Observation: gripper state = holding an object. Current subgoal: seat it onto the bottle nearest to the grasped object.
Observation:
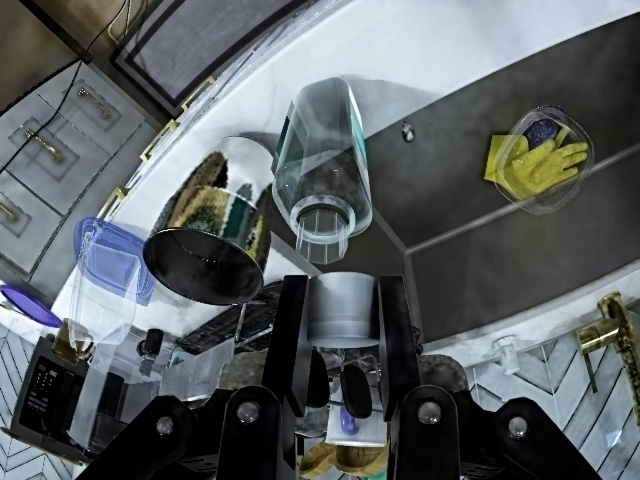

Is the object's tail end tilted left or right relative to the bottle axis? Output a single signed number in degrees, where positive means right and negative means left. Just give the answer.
1
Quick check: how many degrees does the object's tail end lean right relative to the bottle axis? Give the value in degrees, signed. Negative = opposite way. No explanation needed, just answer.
1
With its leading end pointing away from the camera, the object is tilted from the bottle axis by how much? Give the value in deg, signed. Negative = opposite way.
-15
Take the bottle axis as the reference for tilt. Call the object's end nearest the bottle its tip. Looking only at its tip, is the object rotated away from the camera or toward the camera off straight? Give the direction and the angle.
Toward the camera, 15°
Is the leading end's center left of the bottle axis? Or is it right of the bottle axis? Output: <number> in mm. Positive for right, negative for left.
7
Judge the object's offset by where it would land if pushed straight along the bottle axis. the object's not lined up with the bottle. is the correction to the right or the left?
to the left
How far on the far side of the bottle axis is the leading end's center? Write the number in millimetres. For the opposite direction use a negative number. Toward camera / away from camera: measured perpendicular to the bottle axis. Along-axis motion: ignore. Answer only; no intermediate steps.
0
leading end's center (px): (342, 284)
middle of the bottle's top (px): (321, 249)
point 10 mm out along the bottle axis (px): (319, 273)
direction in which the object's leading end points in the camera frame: [0.02, -0.89, 0.45]
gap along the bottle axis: 14 mm
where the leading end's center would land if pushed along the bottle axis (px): (342, 250)
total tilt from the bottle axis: 15°
